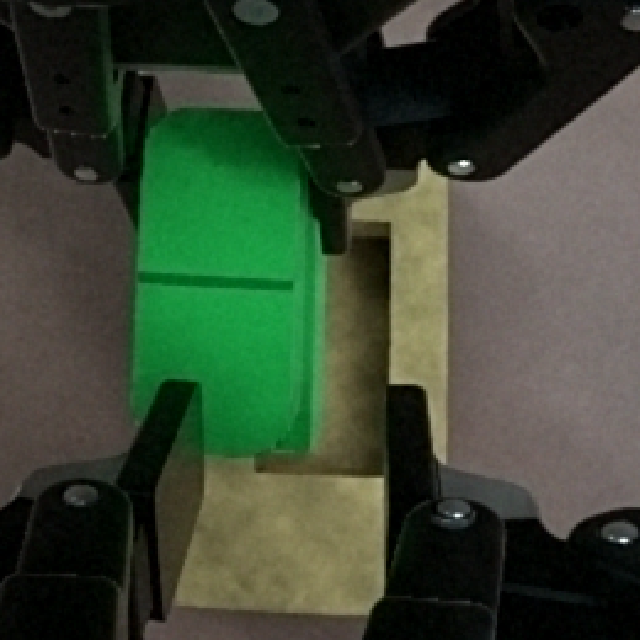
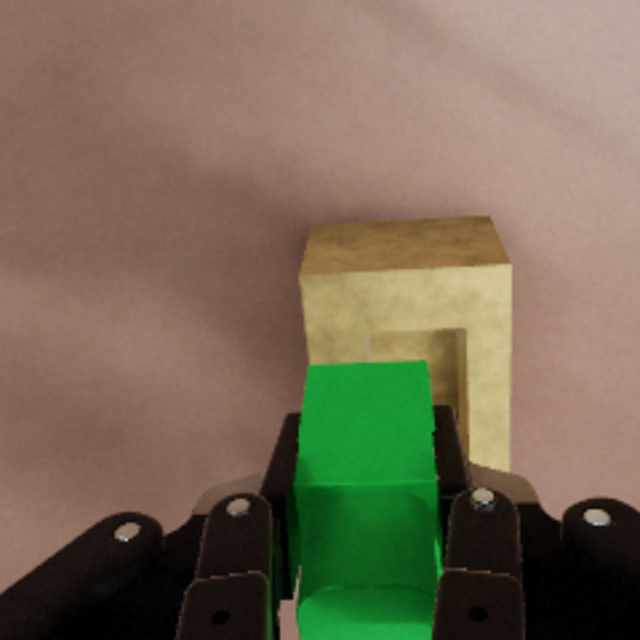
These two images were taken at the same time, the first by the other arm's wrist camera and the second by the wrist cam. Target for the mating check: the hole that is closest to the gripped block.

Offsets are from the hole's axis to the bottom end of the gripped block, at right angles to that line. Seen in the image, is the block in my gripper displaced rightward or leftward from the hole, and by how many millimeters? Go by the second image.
Leftward, 14.4 mm
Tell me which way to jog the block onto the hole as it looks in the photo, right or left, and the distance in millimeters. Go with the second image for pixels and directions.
Right, 14.4 millimeters
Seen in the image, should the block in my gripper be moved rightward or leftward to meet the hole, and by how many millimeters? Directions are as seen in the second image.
Rightward, 14.4 mm
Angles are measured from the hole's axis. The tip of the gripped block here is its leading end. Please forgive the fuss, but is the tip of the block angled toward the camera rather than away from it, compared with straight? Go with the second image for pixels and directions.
Yes
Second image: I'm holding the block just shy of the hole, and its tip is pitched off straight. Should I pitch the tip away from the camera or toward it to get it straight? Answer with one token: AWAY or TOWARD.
AWAY
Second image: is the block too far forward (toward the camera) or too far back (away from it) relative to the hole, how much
too far forward, 12.5 mm
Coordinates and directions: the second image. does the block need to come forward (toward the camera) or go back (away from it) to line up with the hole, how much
back, 12.5 mm
